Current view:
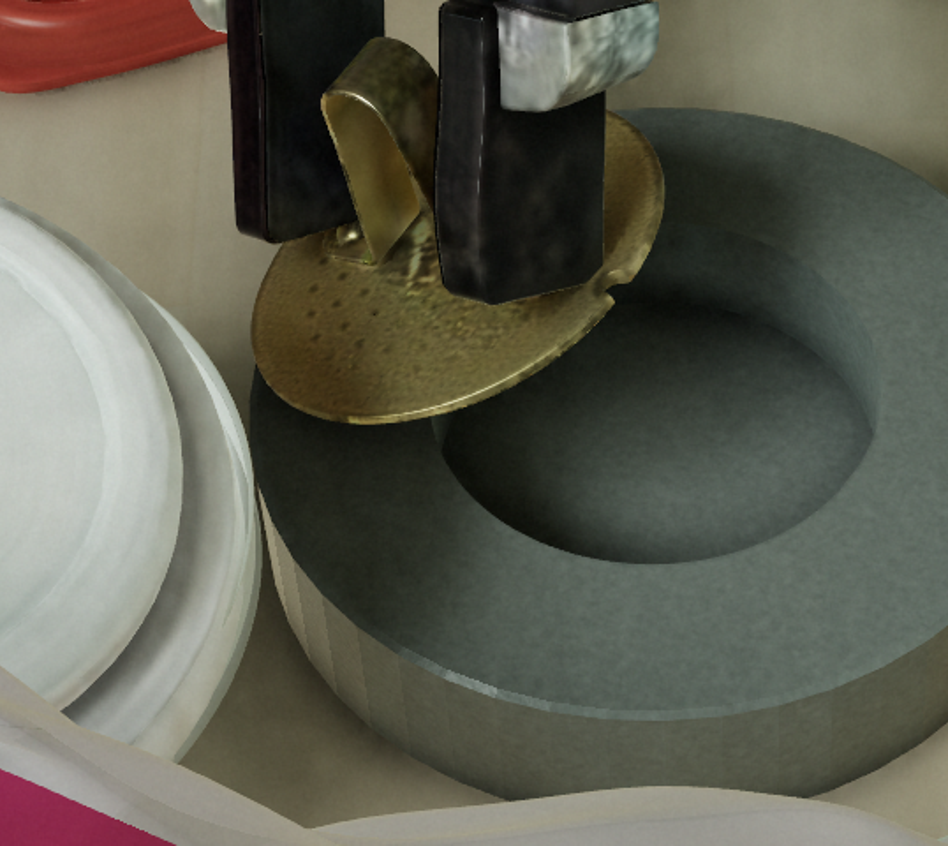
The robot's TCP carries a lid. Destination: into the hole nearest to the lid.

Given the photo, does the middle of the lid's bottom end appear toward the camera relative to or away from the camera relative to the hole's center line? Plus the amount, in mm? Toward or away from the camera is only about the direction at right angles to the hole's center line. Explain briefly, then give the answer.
Lower end at (459, 264), hole at (654, 385)
Gap along the axis ≈ 16.1 mm
Pushed straight in, it lands at (467, 347)
Its miss has a component of 50.0 px away from the camera
Scale that way ≈ 5.58 px/mm
Offset = 50.0 / 5.58 = 9.0 mm
So: Away, 9.0 mm

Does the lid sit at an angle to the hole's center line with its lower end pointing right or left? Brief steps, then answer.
Lower end at (459, 264)
30 mm back along its center line: (360, 94)
If it were straight, that would be at (443, 95)
The difference has a component of 83.3 px left
At about 8.08 px/mm, that's 83.3 / 8.08 = 10.3 mm
Its rear end leans asin(10.3 / 30) = 20° that way, so its lower end points right
So: Right

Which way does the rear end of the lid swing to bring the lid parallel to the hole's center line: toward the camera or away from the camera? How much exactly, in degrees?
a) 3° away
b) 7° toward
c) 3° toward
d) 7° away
b
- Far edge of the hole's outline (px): (639, 223)
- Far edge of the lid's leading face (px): (463, 125)
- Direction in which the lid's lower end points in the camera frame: [0.39, 0.67, 0.63]
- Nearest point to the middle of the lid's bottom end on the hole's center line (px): (652, 302)
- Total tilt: 21°
